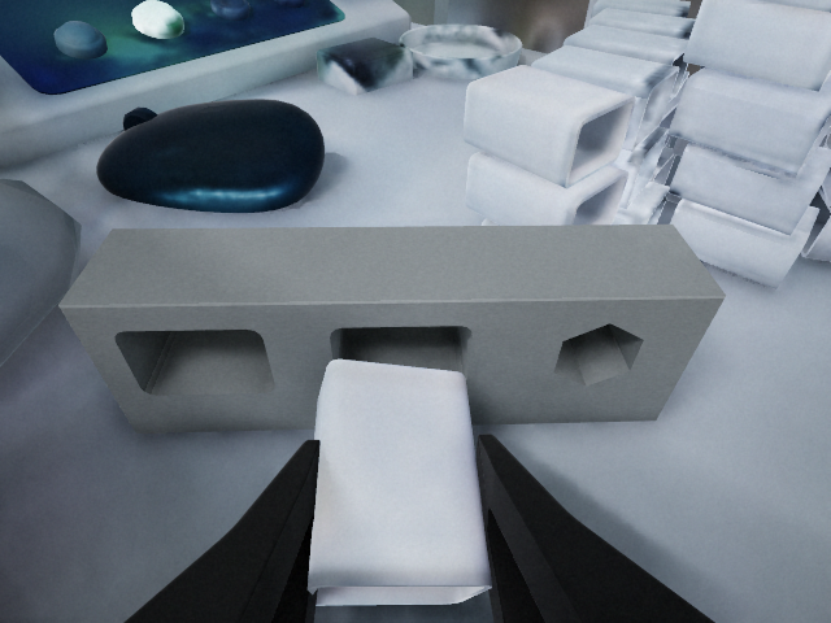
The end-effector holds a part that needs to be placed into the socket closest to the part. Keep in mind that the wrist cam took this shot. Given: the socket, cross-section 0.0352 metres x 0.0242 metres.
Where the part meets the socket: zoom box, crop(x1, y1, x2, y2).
crop(120, 203, 540, 623)
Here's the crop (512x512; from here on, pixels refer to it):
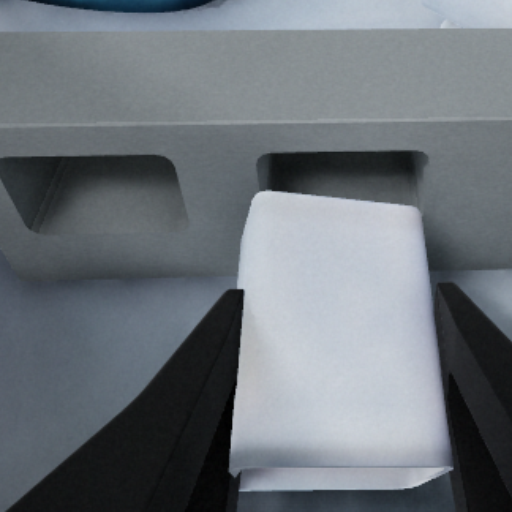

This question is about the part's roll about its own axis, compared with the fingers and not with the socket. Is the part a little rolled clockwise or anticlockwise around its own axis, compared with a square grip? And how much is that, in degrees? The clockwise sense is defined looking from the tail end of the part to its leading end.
Clockwise, 14.2°

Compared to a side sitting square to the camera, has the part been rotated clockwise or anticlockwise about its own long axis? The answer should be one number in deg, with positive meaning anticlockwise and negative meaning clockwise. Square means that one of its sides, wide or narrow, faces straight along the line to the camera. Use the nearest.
-13.9

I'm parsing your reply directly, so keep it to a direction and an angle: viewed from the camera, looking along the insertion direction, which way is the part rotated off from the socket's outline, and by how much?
clockwise 14.3°

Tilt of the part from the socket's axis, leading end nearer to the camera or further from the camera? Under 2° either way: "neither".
Nearer

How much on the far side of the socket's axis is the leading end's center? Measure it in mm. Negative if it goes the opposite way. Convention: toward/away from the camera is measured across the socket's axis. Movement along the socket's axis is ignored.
0.5

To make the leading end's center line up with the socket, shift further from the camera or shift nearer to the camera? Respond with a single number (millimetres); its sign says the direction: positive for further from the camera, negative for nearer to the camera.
-0.5
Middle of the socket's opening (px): (343, 192)
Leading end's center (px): (329, 223)
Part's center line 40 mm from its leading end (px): (332, 439)
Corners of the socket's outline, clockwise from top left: (254, 152), (431, 150), (421, 226), (264, 230)
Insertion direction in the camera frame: [-0.04, -0.67, 0.74]
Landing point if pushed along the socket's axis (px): (329, 194)
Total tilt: 10.6°
